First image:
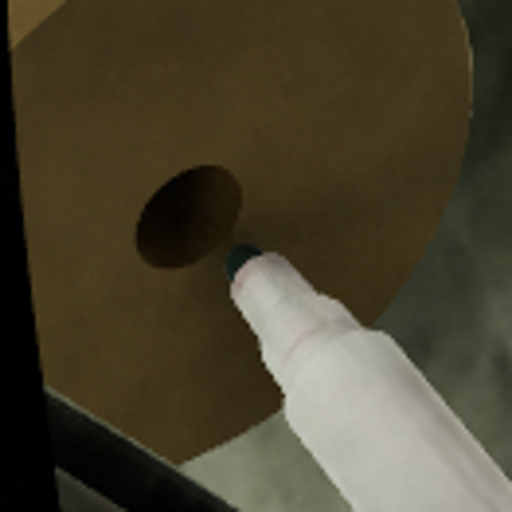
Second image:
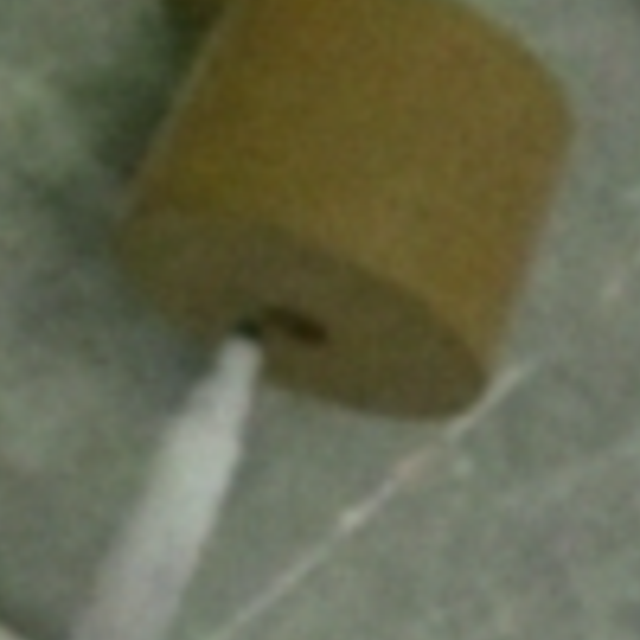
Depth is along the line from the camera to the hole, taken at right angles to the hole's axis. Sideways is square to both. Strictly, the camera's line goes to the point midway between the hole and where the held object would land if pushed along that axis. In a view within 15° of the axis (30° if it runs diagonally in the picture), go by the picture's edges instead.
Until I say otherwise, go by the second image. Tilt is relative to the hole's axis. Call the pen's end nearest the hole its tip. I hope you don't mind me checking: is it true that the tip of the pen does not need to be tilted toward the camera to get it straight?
No
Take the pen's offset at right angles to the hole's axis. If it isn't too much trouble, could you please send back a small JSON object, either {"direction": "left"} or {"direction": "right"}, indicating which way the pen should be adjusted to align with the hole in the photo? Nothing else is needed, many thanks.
{"direction": "right"}
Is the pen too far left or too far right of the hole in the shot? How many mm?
Left, 5 mm
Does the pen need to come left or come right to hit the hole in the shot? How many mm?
Right, 5 mm
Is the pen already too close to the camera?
No
